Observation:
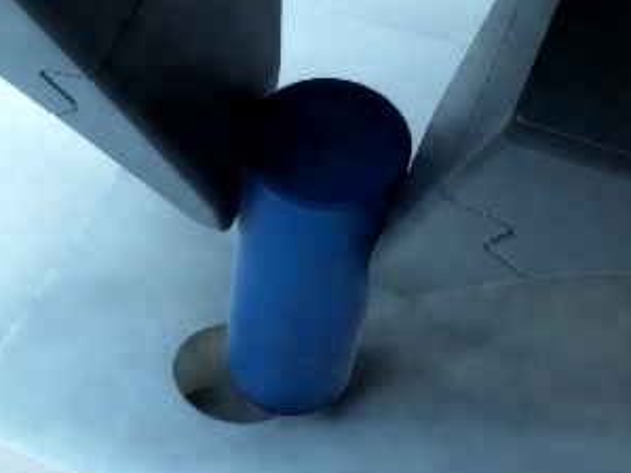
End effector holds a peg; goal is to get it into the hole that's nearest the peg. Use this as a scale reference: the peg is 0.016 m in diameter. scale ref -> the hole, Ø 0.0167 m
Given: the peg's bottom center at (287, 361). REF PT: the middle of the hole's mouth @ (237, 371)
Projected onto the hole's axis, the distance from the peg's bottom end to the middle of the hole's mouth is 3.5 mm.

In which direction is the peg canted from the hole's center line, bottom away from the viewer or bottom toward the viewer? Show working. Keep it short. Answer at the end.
If it were straight, the peg would be seen about 40° from end-on
It's seen about 27° from end-on
Its tail end leans 40 - 27 = 13° toward the viewer, so its bottom points away from the viewer
So: Away

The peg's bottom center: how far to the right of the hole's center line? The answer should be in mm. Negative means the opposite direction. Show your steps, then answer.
Bottom at (287, 361), hole at (237, 371)
Gap along the axis ≈ 3.5 mm
Pushed straight in, it lands at (284, 378)
Its miss has a component of 46.9 px to the right
Scale that way ≈ 7.74 px/mm
Offset = 46.9 / 7.74 = 6.1 mm
So: 6.1

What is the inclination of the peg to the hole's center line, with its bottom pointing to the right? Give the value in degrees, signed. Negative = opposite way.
1
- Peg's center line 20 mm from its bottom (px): (301, 285)
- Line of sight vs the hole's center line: 39 degrees
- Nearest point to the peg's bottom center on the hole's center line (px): (240, 354)
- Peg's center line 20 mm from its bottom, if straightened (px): (309, 256)
